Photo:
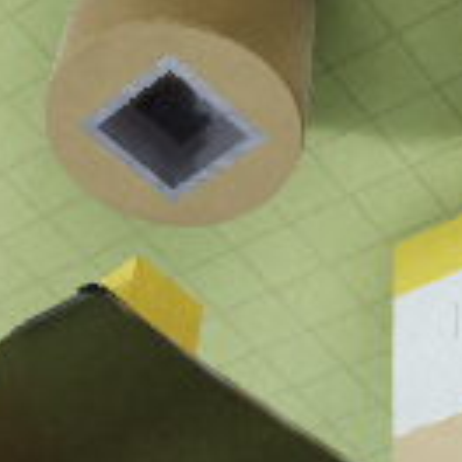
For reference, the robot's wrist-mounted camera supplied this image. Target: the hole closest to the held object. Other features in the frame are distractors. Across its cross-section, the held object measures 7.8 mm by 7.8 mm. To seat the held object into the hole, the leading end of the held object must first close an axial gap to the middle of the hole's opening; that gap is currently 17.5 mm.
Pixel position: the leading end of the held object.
[140, 300]
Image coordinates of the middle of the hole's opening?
[171, 132]
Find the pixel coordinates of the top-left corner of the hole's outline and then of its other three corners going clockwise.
[95, 126], [170, 69], [249, 137], [172, 189]
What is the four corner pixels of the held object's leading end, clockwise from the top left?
[78, 295], [136, 255], [203, 304], [143, 342]
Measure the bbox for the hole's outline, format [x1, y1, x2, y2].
[95, 69, 249, 189]
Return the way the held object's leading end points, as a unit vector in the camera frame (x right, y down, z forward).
[0.16, -0.65, 0.74]
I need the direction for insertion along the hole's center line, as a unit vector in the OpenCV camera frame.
[0.15, -0.65, 0.75]
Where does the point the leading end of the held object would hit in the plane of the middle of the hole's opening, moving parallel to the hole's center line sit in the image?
[166, 169]
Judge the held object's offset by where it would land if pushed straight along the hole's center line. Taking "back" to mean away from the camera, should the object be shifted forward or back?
forward
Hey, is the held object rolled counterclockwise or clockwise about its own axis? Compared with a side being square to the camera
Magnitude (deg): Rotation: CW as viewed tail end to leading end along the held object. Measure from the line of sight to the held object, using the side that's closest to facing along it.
clockwise, 34°
